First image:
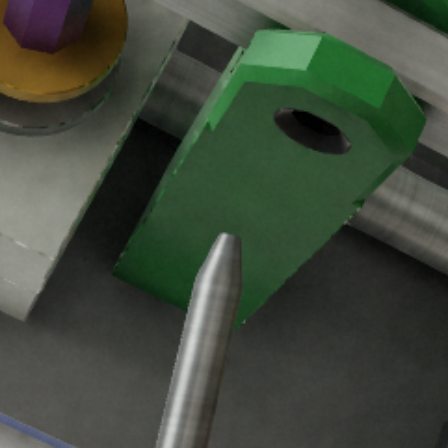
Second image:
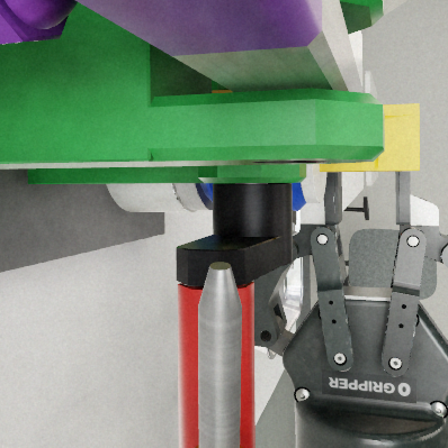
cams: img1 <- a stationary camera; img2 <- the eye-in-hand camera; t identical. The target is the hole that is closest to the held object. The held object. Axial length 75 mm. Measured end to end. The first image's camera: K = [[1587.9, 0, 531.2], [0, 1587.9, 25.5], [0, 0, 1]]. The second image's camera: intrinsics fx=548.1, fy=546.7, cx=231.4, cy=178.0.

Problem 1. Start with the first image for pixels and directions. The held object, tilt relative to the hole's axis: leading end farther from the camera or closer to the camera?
closer
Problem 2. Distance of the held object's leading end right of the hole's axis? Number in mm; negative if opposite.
-3.3
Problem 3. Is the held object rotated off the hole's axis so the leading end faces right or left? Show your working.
Leading end at [230, 236]
20 mm back along its center line: [193, 395]
If it were straight, that would be at [157, 380]
The difference has a component of 39.2 px right
At about 8.34 px/mm, that's 39.2 / 8.34 = 4.7 mm
Its back end leans asin(4.7 / 20) = 14° that way, so its leading end points left
Final answer: left
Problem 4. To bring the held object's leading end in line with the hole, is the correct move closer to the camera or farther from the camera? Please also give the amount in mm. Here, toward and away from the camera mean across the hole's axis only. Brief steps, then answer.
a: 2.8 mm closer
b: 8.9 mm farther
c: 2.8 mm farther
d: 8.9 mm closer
The first image: leading end at [230, 236], hole at [312, 131]
The second image: leading end at [220, 265], hole at [291, 161]
Let g be the gap along the axis, d the offset away from the first image's camera, and s the offset to the right in the first image
s ≈ -3.3 mm
In the first image it looks 16.3 mm out along the axis: 0.92 g + 0.4 d = 16.3
In the second image it looks -9.5 mm across the axis (right is positive): -0.97 d + 0.26 s = -9.5
Solving: g = 13.8 mm, d = 8.9 mm
Final answer: d
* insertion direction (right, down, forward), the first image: [0.34, -0.80, 0.50]
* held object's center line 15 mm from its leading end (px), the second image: [219, 364]
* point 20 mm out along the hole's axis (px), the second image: [291, 311]
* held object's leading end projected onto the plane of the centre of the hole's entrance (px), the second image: [219, 162]
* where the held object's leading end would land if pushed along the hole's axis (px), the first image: [276, 144]
